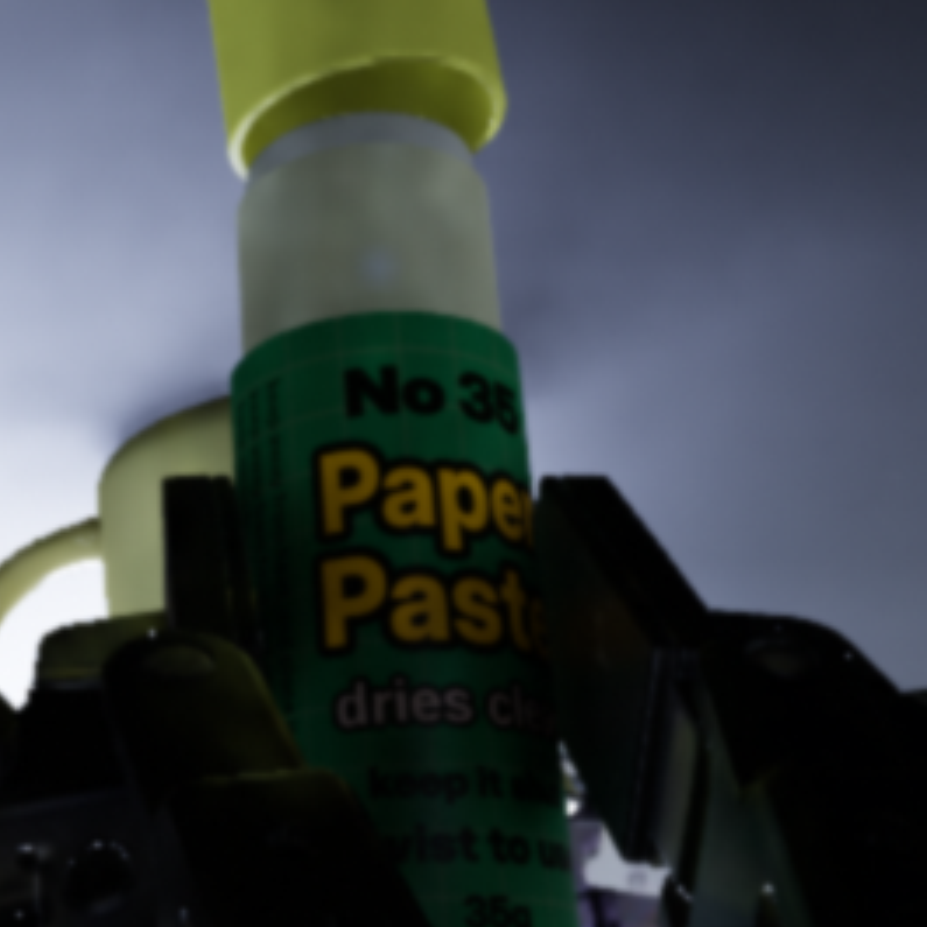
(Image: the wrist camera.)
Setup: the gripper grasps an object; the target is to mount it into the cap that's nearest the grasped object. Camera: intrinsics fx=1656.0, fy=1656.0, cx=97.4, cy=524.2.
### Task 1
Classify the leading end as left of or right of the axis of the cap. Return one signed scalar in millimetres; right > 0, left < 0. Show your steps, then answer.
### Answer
Leading end at [357, 172], cap at [366, 134]
Gap along the axis ≈ 4.3 mm
Pushed straight in, it lands at [351, 138]
Its miss has a component of 15.6 px left
Scale that way ≈ 9.24 px/mm
Offset = 15.6 / 9.24 = 1.7 mm
So: -1.7
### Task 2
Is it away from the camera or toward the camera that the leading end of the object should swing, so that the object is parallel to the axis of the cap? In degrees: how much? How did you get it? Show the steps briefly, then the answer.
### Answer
If it were straight, the object would be seen about 62° from end-on
It's seen about 58° from end-on
Its rear end leans 62 - 58 = 4° toward the camera, so its leading end points away from the camera
So: Toward, 4°
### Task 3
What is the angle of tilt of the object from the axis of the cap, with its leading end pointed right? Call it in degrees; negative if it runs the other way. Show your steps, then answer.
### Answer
Leading end at [357, 172]
50 mm back along its center line: [389, 608]
If it were straight, that would be at [432, 611]
The difference has a component of 40.6 px left
At about 10.15 px/mm, that's 40.6 / 10.15 = 4.0 mm
Its rear end leans asin(4.0 / 50) = 5° that way, so its leading end points right
So: 5
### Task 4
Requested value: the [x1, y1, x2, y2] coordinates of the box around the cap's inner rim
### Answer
[242, 62, 494, 196]
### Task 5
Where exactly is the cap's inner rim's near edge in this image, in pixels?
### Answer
[355, 67]
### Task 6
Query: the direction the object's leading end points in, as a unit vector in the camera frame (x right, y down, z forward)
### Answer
[-0.01, -0.94, 0.34]
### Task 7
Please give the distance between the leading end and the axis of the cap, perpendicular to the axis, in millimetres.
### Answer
1.7 mm
